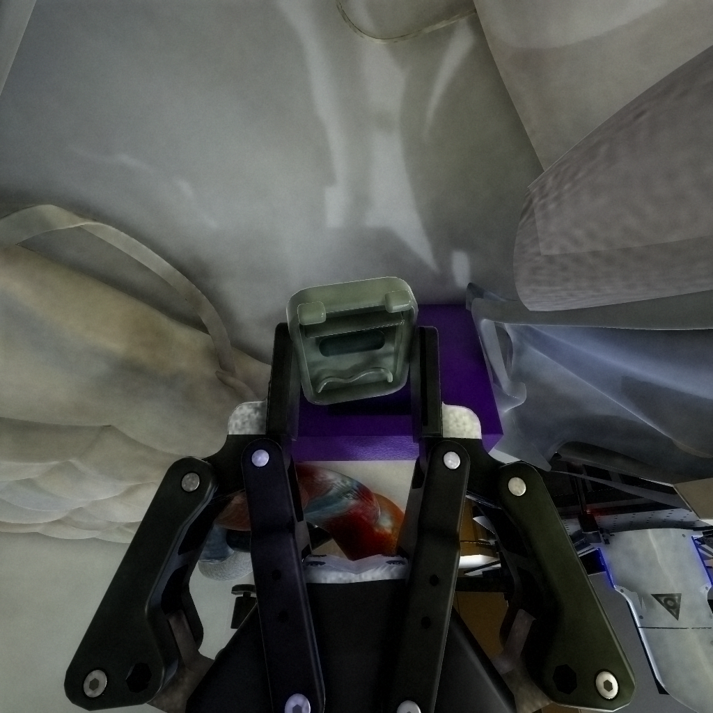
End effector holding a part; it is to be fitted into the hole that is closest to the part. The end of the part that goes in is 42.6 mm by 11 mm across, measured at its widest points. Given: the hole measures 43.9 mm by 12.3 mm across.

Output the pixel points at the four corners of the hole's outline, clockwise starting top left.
[325, 390], [421, 390], [424, 414], [324, 415]
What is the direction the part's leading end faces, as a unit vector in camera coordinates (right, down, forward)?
[0.01, 0.62, 0.78]
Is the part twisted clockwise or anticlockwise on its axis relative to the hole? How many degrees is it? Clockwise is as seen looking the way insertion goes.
11° anticlockwise
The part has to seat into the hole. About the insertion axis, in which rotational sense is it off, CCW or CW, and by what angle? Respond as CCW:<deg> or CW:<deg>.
CCW:11
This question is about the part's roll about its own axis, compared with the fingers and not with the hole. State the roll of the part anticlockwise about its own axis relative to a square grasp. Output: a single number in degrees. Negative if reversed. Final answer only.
11
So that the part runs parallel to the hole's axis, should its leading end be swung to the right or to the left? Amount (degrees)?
1° left
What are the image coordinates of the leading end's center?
[355, 390]
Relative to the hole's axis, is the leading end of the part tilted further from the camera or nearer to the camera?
Nearer
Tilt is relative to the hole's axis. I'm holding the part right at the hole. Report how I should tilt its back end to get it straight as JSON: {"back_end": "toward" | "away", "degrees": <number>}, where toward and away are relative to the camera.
{"back_end": "toward", "degrees": 4}
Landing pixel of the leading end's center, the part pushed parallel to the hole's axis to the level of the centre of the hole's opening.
[355, 399]
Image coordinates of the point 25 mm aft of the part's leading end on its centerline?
[355, 353]
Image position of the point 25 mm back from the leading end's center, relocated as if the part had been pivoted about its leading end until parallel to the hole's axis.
[355, 357]
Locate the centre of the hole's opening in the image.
[374, 402]
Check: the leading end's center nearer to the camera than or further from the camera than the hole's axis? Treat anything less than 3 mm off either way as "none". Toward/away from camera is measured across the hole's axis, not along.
none
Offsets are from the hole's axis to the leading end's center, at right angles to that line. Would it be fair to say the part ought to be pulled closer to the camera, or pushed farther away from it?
pulled
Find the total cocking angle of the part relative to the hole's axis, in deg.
4
